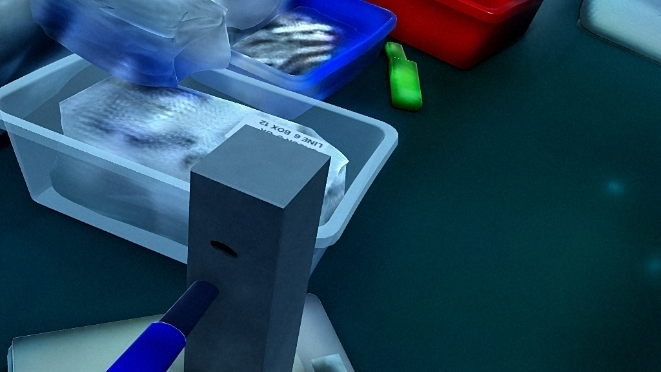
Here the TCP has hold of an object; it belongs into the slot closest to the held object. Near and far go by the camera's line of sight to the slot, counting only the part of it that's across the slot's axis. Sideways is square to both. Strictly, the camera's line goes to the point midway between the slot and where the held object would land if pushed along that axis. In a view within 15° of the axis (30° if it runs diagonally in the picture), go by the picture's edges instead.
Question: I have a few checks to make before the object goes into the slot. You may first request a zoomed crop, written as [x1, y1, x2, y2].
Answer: [90, 180, 270, 360]
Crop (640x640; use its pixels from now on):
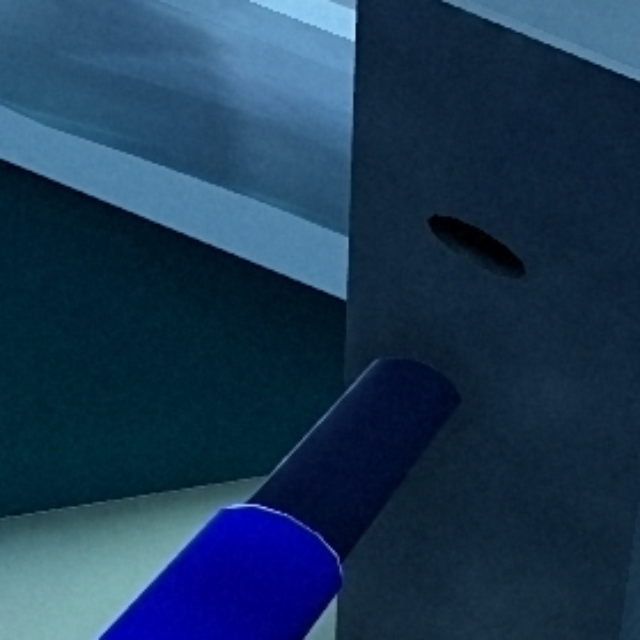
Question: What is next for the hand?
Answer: Tilt the object's rear end 2 degrees left and 5 degrees away from the camera, pivoting on its leading end. Shift the object 0.4 cm left and 0.1 cm towards the camera. Then push it straight in.
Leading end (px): (431, 365)
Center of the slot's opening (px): (476, 246)
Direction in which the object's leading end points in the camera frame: [0.33, -0.46, 0.83]
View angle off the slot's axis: 49 degrees
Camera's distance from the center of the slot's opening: 17.8 cm
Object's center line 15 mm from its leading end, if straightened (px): (309, 498)
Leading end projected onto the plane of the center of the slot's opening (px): (505, 285)
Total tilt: 5 degrees
